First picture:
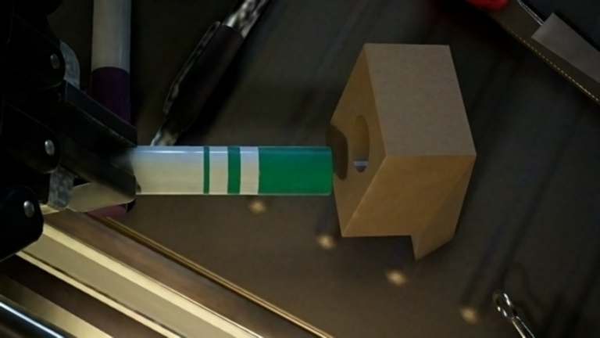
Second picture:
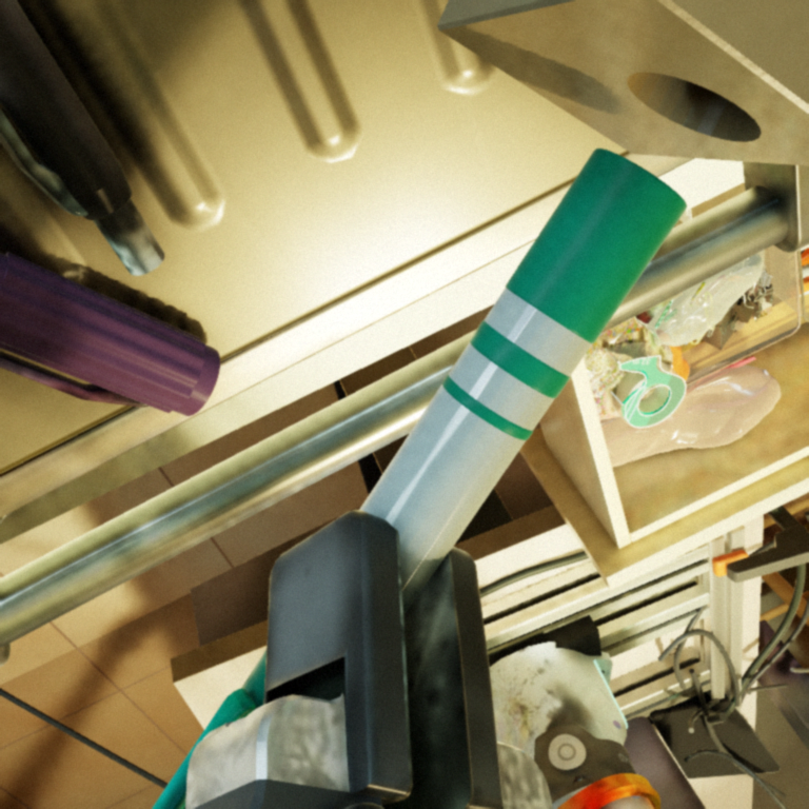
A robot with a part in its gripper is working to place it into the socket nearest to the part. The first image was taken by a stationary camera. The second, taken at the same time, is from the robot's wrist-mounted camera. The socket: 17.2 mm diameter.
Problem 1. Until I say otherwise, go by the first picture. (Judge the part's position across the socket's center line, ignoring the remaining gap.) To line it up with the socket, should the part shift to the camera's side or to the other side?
the camera's side
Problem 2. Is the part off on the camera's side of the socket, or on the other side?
the other side
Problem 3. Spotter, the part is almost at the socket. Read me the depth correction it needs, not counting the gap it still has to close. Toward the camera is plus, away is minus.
+6 mm
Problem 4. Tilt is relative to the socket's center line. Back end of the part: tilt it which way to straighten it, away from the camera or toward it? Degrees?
Toward the camera, 8°
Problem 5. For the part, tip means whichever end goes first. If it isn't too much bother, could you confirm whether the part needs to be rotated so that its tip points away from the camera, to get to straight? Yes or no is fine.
Yes
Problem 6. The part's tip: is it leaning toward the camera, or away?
toward
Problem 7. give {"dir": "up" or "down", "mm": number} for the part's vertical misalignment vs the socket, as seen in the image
{"dir": "down", "mm": 8}
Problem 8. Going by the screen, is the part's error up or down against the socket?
The error is down on the screen.
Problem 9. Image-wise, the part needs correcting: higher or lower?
Higher
